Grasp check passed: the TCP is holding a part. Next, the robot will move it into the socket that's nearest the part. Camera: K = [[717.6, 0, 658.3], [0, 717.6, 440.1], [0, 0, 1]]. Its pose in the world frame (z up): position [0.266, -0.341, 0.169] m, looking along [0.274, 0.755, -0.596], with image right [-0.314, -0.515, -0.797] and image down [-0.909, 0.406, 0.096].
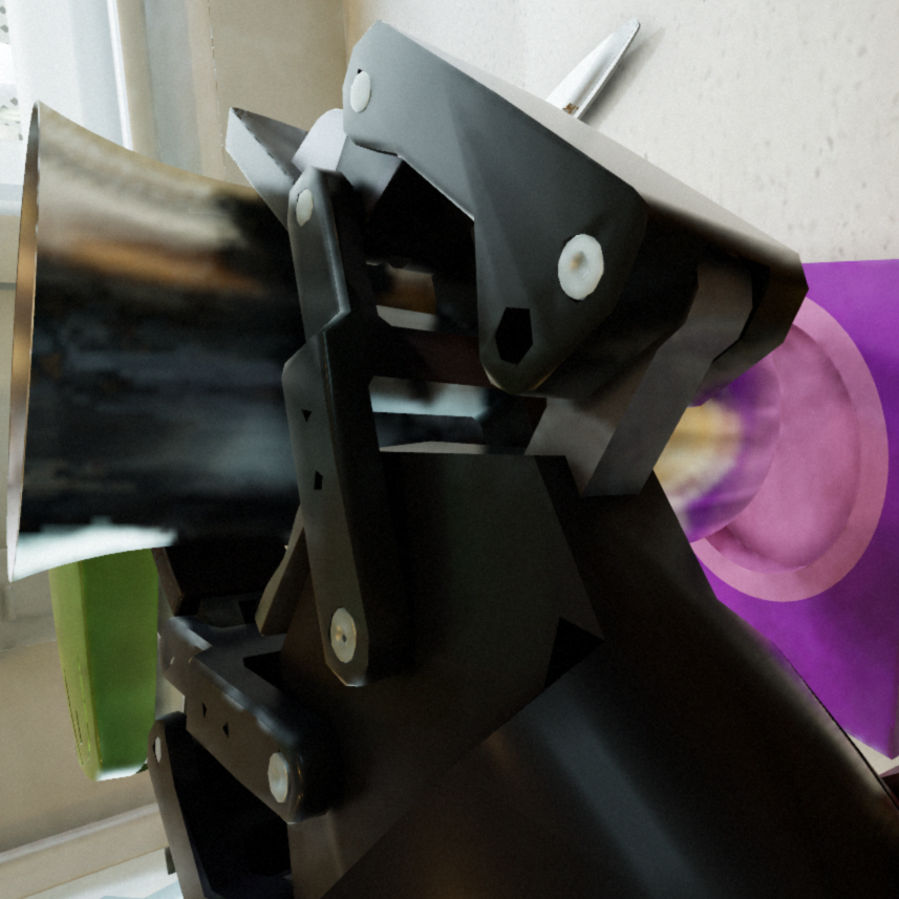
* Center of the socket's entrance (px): [749, 445]
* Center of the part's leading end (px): [684, 417]
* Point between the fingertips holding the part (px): [225, 311]
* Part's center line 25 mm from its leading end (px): [625, 411]
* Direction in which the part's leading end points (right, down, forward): [0.72, 0.04, 0.69]
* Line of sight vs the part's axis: 44°
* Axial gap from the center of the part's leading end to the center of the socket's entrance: 21.7 mm
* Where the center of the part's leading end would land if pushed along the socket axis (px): [735, 412]
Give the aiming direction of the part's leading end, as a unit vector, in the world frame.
[-0.08, 0.17, -0.98]
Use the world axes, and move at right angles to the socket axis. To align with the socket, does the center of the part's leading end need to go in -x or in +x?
-x
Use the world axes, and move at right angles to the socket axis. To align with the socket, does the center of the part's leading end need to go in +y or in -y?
-y
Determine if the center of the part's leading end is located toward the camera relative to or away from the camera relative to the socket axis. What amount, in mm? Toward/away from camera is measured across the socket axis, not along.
Away, 5.3 mm
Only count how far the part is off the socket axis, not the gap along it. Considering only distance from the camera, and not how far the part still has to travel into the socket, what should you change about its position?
Move it closer to the camera
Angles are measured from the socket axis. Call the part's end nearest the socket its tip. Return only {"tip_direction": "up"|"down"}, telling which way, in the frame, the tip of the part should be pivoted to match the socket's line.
{"tip_direction": "up"}
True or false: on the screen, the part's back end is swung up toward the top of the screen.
True
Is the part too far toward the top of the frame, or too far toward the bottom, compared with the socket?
Too far toward the top
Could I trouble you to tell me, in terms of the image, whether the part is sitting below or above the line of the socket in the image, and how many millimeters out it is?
Above, 11.5 mm
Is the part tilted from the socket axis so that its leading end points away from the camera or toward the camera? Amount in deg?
Away, 8°
